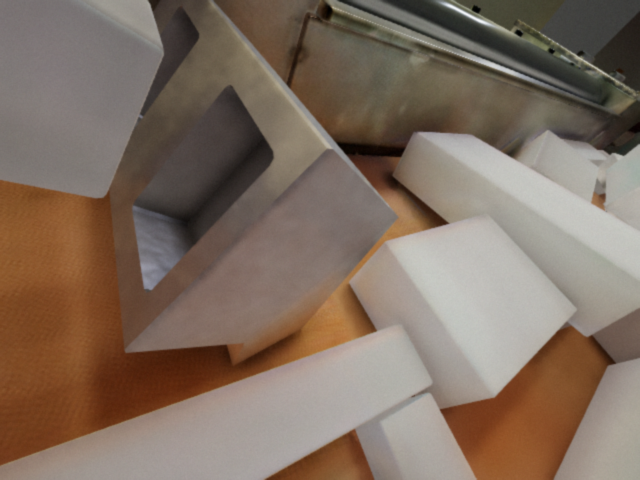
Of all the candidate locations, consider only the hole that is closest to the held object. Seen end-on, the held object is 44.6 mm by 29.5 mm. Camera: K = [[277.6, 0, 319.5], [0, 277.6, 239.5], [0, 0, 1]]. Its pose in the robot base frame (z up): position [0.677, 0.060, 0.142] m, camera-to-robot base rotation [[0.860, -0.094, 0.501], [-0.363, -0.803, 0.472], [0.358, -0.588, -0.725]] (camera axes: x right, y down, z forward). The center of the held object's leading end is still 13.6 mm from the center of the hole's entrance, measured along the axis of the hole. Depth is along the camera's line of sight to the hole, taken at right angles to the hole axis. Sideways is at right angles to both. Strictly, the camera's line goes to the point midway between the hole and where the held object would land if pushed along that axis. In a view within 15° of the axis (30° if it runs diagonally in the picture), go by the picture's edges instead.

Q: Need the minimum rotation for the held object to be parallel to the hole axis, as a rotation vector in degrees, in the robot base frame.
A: [0, 11, 0]

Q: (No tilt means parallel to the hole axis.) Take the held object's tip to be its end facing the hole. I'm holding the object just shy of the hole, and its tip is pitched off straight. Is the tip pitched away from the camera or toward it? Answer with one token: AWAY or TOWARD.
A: TOWARD

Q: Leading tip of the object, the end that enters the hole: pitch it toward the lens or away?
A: Away

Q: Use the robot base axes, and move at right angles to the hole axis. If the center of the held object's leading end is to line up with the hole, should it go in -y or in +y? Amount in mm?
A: 22.8 mm -y

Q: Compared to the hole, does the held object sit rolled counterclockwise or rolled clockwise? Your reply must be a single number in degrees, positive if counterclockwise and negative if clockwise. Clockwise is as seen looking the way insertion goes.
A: -3

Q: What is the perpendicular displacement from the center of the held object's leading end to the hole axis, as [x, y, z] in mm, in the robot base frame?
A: [0.3, -22.8, 0.4]

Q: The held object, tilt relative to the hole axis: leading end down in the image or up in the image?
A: up

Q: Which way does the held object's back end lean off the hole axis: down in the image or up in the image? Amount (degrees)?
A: 9° down

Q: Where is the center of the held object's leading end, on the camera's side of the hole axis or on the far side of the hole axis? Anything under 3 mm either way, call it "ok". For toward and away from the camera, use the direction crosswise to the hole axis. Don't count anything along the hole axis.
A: far side

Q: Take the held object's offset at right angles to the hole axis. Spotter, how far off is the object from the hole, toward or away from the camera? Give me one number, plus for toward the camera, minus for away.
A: -19.6 mm
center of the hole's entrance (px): (188, 186)
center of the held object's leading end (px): (128, 105)
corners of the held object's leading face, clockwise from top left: (152, 1), (168, 50), (105, 202), (103, 139)
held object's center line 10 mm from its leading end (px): (78, 84)
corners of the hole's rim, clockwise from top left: (229, 81), (277, 157), (145, 296), (131, 205)
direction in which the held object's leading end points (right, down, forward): [0.66, 0.13, 0.74]
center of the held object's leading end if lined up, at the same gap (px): (132, 162)
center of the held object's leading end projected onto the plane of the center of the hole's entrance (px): (176, 133)
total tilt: 11°
